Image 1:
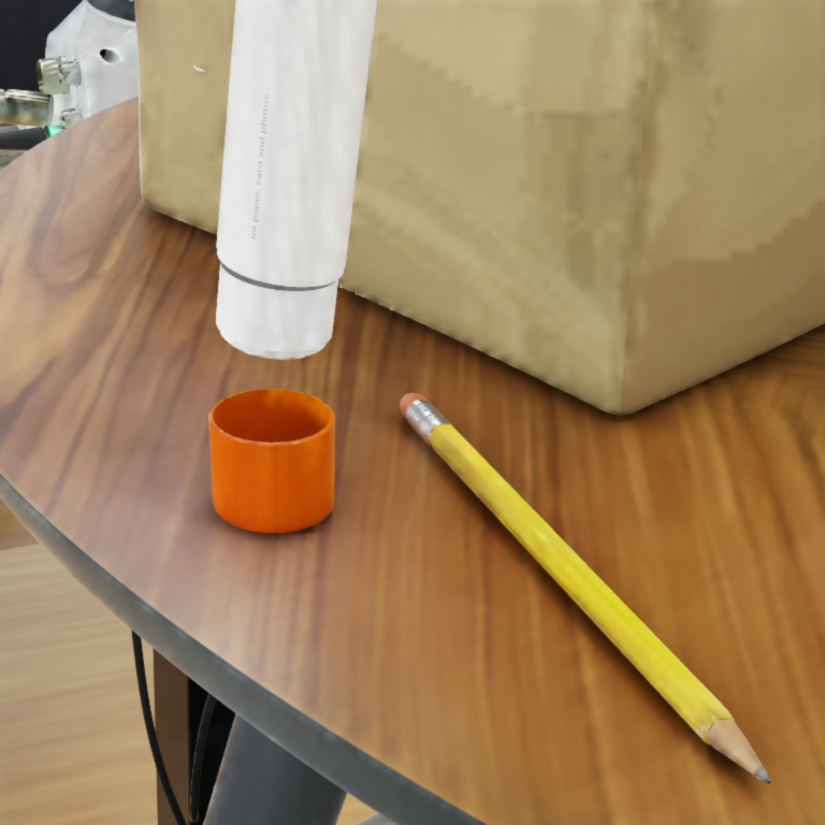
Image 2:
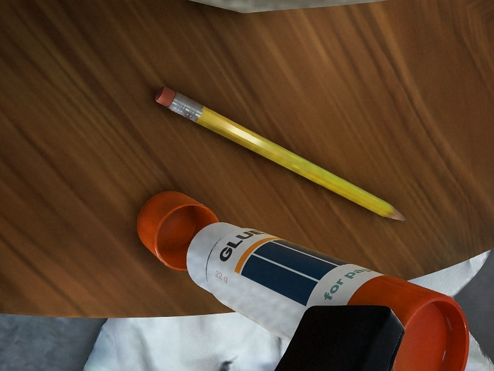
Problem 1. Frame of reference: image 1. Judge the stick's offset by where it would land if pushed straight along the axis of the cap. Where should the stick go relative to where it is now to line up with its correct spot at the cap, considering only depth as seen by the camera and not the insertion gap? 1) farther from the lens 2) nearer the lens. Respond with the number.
1
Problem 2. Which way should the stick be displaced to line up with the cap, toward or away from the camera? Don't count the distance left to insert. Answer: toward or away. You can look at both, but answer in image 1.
away
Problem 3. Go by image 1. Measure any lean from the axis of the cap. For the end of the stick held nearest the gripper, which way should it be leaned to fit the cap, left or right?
left
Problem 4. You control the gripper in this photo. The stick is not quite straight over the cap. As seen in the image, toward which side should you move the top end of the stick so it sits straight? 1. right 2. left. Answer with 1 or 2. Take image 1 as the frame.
2
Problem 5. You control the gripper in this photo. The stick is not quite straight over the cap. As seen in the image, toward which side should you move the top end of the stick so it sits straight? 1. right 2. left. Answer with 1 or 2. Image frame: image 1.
2
